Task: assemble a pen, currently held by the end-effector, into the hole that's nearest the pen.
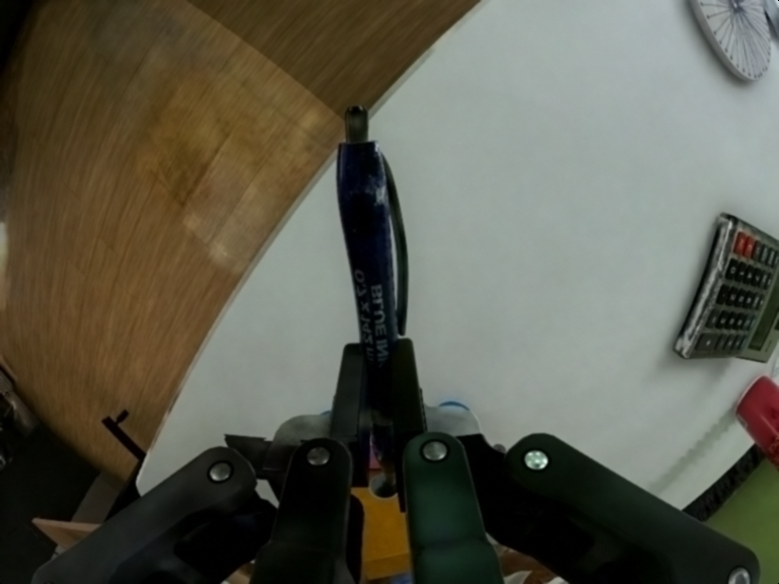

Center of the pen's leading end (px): [391, 482]
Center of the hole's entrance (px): [385, 485]
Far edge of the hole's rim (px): [383, 474]
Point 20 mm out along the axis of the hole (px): [382, 461]
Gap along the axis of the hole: 4.6 mm
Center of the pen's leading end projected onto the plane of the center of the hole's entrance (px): [392, 487]
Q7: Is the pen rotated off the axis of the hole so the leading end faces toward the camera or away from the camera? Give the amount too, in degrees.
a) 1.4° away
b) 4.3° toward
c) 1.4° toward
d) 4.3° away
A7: d
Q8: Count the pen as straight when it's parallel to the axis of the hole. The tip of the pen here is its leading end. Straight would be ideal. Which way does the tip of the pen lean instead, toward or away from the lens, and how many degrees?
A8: Away from the lens, 4.3°
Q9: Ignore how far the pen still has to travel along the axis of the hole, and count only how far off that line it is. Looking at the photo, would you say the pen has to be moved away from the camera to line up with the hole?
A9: Yes
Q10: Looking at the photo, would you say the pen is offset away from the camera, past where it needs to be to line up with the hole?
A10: No
